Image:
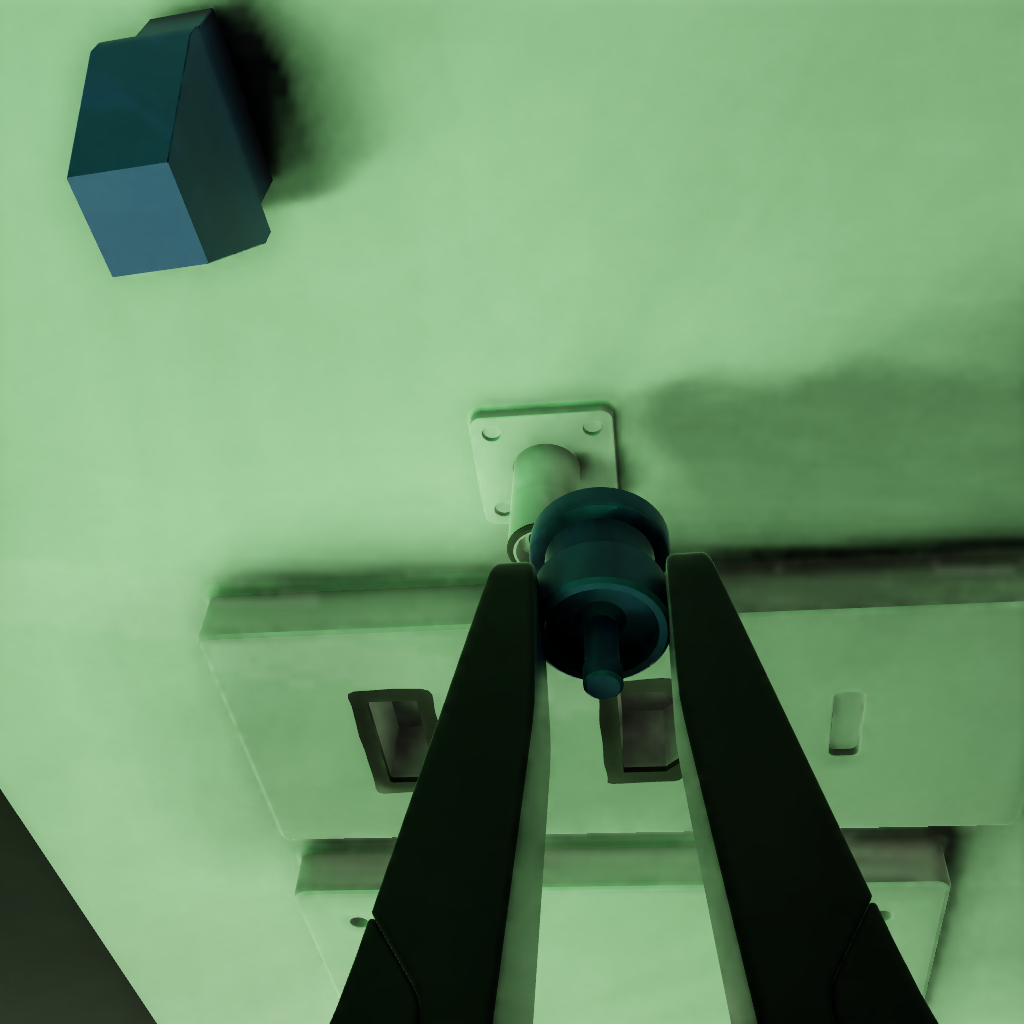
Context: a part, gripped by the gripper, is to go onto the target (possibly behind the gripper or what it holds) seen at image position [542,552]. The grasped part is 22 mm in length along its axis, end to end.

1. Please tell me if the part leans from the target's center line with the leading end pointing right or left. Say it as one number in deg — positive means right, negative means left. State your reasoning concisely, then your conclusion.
Leading end at (599, 539)
20 mm back along its center line: (602, 670)
If it were straight, that would be at (599, 685)
The difference has a component of 1.5 px right
At about 10.73 px/mm, that's 1.5 / 10.73 = 0.1 mm
Its rear end leans asin(0.1 / 20) = 0° that way
Answer: 0

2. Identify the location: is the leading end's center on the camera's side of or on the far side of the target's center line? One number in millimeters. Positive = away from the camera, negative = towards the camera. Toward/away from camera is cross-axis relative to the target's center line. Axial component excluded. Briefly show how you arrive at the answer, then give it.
Leading end at (599, 539), target at (542, 552)
Gap along the axis ≈ 7.2 mm
Pushed straight on, it lands at (599, 495)
Its miss has a component of 58.2 px towards the camera
Scale that way ≈ 6.52 px/mm
Offset = 58.2 / 6.52 = 8.9 mm
Answer: -8.9

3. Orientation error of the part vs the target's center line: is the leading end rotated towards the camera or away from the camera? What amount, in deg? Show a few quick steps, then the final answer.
If it were straight, the part would be seen about 43° from end-on
It's seen about 37° from end-on
Its rear end leans 43 - 37 = 6° towards the camera, so its leading end points away from the camera
Answer: 6° away

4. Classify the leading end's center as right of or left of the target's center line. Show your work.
Leading end at (599, 539), target at (542, 552)
Gap along the axis ≈ 7.2 mm
Pushed straight on, it lands at (599, 495)
Its miss has a component of 55.3 px right
Scale that way ≈ 8.82 px/mm
Offset = 55.3 / 8.82 = 6.3 mm
Answer: right

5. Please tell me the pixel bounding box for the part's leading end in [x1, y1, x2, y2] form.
[530, 483, 668, 592]

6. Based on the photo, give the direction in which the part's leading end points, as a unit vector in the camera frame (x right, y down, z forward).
[0.05, -0.59, 0.81]

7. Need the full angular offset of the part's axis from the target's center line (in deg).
6
